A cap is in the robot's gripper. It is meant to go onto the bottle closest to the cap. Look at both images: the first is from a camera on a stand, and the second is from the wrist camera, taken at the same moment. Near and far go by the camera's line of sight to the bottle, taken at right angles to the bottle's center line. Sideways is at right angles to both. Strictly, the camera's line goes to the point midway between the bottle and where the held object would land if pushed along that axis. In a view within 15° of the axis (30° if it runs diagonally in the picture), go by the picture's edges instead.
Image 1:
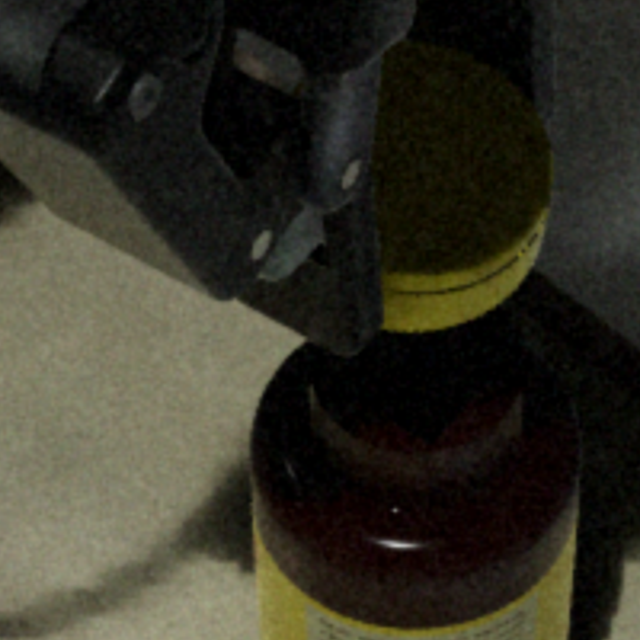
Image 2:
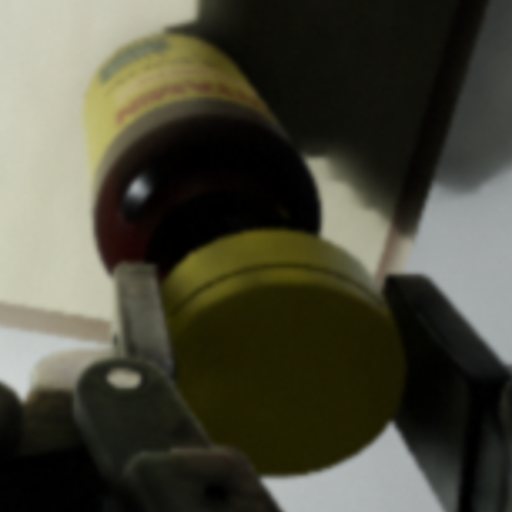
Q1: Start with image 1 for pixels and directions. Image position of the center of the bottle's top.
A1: (417, 362)

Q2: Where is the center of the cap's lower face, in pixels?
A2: (402, 209)

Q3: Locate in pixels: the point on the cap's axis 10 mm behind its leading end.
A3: (410, 171)

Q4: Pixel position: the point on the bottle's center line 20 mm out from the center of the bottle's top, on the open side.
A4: (418, 282)

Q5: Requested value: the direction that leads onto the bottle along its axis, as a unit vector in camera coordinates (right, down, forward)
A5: [-0.05, 0.61, 0.79]

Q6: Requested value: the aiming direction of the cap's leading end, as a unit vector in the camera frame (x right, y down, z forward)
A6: [-0.15, 0.52, 0.84]

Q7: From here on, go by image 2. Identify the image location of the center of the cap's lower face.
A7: (264, 329)

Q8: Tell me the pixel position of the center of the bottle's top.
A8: (222, 264)

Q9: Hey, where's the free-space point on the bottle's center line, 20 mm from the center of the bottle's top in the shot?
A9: (241, 311)

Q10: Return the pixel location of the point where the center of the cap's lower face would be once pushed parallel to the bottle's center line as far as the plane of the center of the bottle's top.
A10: (230, 248)

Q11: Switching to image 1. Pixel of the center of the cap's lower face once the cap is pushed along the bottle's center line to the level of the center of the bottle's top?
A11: (401, 345)

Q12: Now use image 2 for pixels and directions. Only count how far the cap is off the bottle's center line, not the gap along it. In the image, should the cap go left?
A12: Yes

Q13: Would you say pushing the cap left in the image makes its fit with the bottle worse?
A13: No

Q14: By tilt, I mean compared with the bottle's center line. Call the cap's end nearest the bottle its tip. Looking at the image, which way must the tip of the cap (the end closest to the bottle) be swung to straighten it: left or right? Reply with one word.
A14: left

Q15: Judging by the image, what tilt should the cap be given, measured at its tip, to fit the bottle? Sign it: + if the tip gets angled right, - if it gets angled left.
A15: -4.6°

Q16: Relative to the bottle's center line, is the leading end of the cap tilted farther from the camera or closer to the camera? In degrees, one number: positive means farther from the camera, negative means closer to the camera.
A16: -6.9

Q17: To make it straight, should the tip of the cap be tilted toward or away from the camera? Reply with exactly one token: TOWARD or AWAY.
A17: AWAY

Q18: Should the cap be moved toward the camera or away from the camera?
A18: away from the camera

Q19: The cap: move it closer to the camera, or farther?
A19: Farther

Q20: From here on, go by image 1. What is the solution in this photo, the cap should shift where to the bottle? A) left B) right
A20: B

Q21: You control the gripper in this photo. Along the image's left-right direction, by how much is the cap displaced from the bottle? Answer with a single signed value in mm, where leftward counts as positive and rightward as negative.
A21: +2.3 mm
